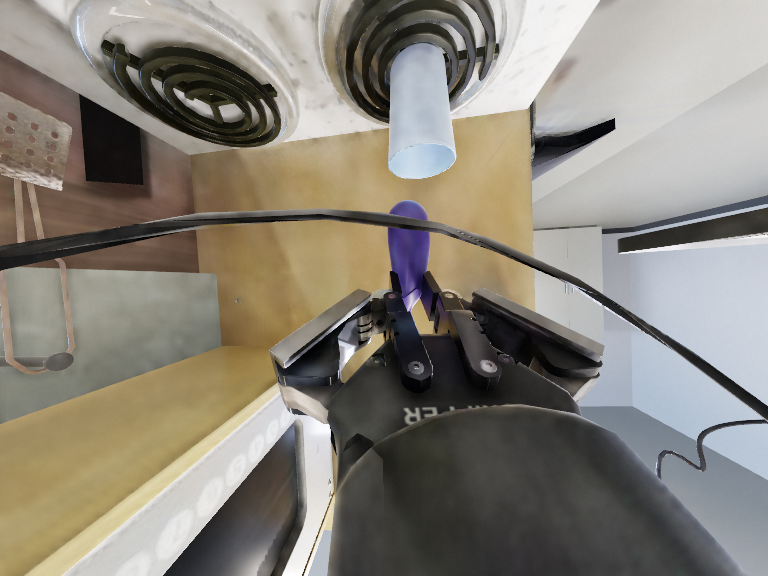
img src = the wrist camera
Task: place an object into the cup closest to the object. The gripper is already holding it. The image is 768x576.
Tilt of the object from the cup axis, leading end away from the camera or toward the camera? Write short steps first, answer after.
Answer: If it were straight, the object would be seen about 71° from end-on
It's seen about 77° from end-on
Its rear end leans 77 - 71 = 6° away from the camera, so its leading end points toward the camera
So: toward

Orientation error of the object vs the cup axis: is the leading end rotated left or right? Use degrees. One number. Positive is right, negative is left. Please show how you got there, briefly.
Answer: Leading end at [406, 200]
50 mm back along its center line: [409, 268]
If it were straight, that would be at [409, 268]
The difference has a component of 0.7 px left
At about 1.34 px/mm, that's 0.7 / 1.34 = 0.5 mm
Its rear end leans asin(0.5 / 50) = 1° that way, so its leading end points right
So: +1
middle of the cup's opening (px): [421, 163]
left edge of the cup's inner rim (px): [389, 167]
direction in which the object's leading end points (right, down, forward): [-0.06, -0.99, -0.13]

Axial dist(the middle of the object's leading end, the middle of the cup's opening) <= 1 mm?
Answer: no
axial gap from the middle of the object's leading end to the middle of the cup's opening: 25.8 mm
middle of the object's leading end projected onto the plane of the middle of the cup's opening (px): [404, 164]
